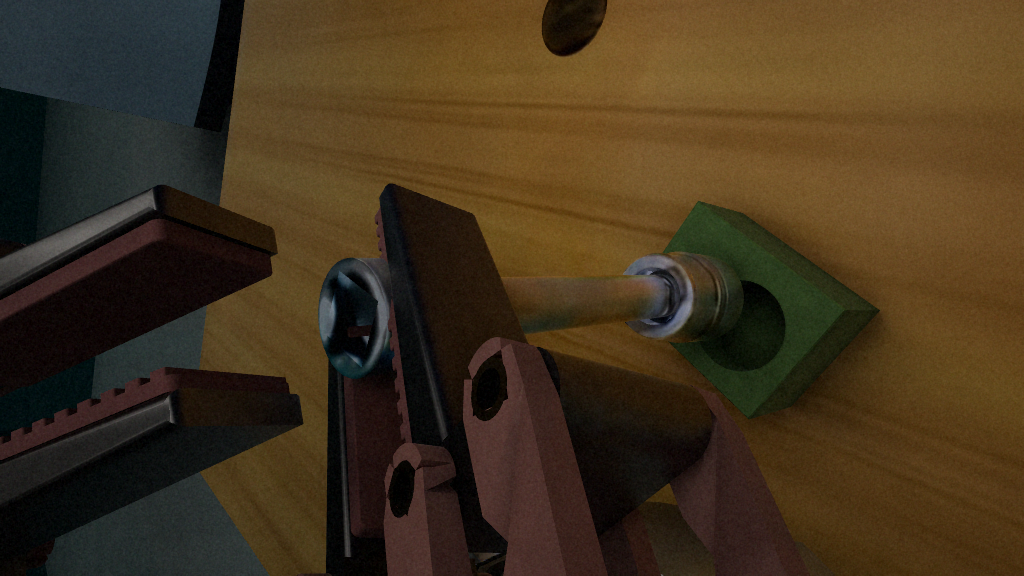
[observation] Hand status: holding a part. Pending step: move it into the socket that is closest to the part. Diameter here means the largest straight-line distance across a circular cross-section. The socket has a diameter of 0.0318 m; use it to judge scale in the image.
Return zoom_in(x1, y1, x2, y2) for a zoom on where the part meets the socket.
zoom_in(450, 80, 900, 530)
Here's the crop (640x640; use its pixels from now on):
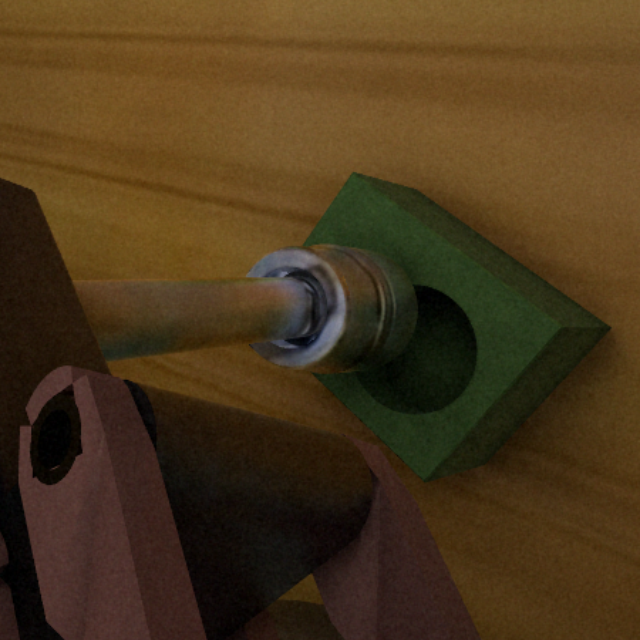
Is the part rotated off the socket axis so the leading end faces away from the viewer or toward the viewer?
Away
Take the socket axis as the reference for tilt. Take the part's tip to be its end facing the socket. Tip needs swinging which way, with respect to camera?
Toward the camera.
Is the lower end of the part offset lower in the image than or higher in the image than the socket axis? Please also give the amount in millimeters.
Higher, 9.8 mm
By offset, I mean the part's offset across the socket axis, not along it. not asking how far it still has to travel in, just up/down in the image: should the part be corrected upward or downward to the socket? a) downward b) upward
a
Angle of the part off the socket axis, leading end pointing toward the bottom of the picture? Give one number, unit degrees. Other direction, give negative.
0
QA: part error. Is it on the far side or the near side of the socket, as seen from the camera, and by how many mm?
Far side, 11.5 mm
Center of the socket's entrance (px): [410, 349]
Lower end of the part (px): [358, 309]
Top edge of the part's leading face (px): [357, 249]
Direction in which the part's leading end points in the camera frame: [0.67, 0.03, 0.75]
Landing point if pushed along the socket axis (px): [365, 310]
